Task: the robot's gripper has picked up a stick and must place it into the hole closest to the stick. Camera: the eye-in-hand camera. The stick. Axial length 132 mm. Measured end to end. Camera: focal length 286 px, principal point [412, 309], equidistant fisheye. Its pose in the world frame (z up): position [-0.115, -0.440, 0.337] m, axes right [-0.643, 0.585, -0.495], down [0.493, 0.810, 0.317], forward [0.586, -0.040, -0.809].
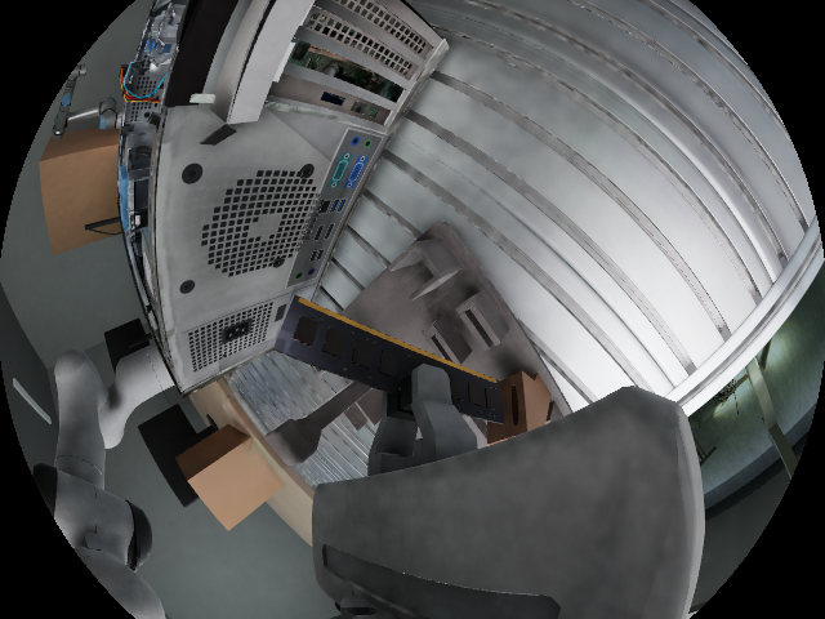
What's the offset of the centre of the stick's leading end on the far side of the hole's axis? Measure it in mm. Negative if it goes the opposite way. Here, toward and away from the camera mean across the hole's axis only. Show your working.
Leading end at [501, 401], hole at [514, 404]
Gap along the axis ≈ 15.4 mm
Pushed straight in, it lands at [514, 410]
Its miss has a component of 2.9 px towards the camera
Scale that way ≈ 1.11 px/mm
Offset = 2.9 / 1.11 = 2.6 mm
Answer: -2.6
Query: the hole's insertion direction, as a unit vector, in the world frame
[0.00, 0.87, -0.49]
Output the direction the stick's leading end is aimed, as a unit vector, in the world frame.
[-0.12, 0.79, -0.60]
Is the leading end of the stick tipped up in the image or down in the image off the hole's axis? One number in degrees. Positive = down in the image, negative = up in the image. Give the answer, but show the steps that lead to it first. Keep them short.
Leading end at [501, 401]
50 mm back along its center line: [437, 381]
If it were straight, that would be at [445, 365]
The difference has a component of 17.0 px down in the image
At about 1.91 px/mm, that's 17.0 / 1.91 = 8.9 mm
Its tail end leans asin(8.9 / 50) = 10° that way, so its leading end points up in the image
Answer: -10
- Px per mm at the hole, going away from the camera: 1.1
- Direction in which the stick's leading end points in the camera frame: [0.84, 0.39, 0.38]
